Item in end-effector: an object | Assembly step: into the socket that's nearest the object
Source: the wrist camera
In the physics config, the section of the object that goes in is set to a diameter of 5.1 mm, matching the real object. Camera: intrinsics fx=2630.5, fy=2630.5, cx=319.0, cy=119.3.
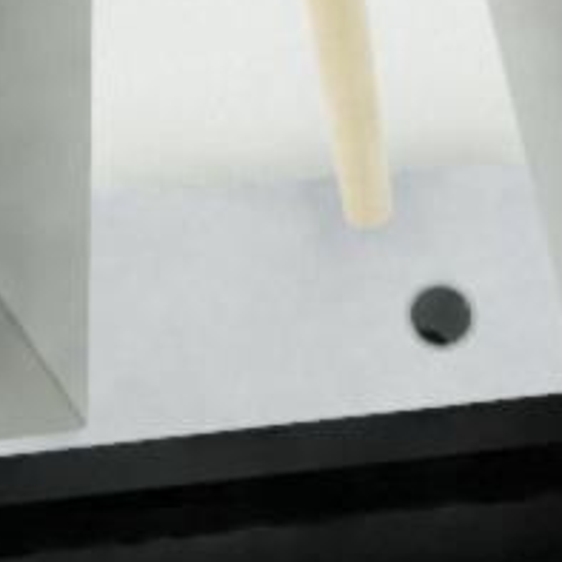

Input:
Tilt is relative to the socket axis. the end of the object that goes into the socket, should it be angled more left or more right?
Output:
left
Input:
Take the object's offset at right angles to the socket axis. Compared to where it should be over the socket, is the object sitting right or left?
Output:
left
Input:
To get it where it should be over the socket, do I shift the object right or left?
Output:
right
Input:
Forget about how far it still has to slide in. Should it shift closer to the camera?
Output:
Yes
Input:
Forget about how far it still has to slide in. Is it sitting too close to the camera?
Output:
No
